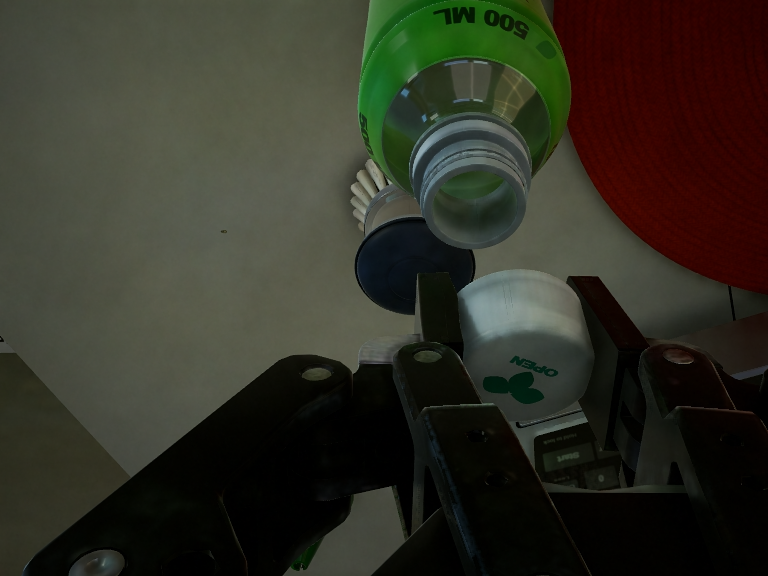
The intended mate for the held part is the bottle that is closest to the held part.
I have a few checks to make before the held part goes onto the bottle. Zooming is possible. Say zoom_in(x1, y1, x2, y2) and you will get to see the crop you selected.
zoom_in(310, 130, 680, 500)
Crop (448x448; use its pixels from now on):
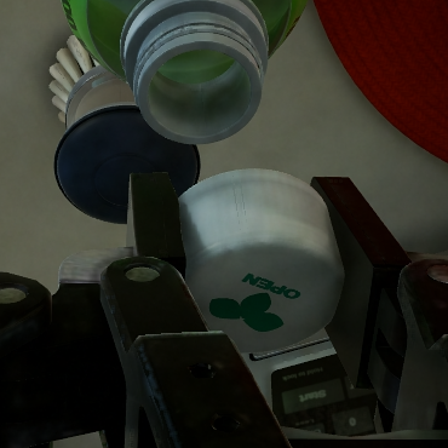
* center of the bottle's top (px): (199, 95)
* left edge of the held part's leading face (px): (160, 239)
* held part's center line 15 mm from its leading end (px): (255, 292)
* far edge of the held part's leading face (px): (250, 282)
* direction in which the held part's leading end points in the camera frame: [-0.01, -0.68, 0.73]
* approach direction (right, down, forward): [0.03, -0.62, 0.78]
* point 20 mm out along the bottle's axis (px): (206, 153)
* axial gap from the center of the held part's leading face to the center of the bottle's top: 3.5 cm
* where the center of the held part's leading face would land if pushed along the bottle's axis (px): (227, 117)
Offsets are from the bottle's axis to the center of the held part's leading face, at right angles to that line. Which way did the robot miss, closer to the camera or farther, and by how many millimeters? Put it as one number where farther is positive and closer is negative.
+6 mm
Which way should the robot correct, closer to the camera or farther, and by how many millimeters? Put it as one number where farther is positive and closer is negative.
-6 mm
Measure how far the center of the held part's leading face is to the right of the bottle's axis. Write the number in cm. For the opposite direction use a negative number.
0.5
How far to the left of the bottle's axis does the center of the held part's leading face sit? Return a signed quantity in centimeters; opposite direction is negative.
-0.5
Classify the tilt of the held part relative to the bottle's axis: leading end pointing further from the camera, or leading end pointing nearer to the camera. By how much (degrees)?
nearer, 5°
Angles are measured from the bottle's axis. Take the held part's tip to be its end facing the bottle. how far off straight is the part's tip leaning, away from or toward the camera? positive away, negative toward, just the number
-5°
